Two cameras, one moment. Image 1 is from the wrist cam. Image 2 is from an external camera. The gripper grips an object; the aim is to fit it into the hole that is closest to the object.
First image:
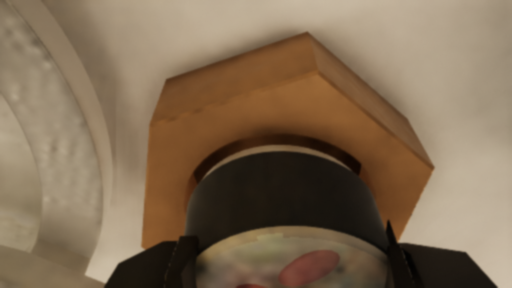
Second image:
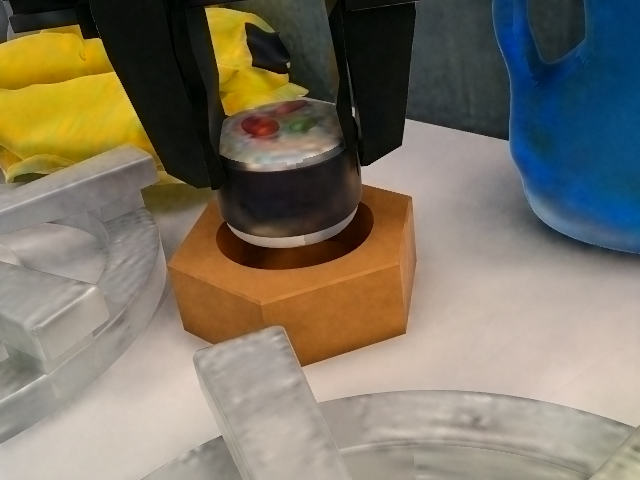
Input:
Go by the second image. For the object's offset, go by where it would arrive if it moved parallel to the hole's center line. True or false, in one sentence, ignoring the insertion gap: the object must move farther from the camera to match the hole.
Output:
False, it must not move farther from the camera.
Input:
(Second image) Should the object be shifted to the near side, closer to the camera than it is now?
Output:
Yes
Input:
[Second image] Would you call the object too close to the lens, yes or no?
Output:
No
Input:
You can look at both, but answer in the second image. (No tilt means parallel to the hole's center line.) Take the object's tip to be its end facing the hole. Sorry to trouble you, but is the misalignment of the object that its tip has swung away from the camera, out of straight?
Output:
Yes
